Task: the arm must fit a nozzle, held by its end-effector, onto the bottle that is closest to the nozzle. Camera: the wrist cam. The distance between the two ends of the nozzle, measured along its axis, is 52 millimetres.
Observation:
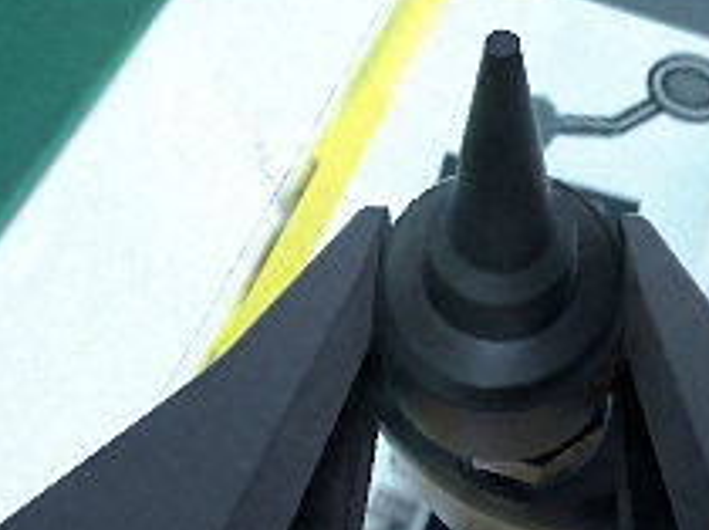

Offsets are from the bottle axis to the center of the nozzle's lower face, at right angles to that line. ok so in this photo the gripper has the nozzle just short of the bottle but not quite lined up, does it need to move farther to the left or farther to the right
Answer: farther to the right

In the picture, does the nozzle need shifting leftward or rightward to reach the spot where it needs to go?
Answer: It needs shifting rightward.

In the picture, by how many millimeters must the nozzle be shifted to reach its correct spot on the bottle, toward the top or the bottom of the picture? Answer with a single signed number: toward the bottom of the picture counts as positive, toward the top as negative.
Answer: +1.9 mm

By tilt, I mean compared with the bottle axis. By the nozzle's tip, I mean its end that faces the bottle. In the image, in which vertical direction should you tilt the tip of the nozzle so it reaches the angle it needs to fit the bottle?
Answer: Up

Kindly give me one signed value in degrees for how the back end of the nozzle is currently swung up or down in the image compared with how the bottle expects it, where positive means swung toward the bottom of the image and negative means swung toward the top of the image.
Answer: -8°
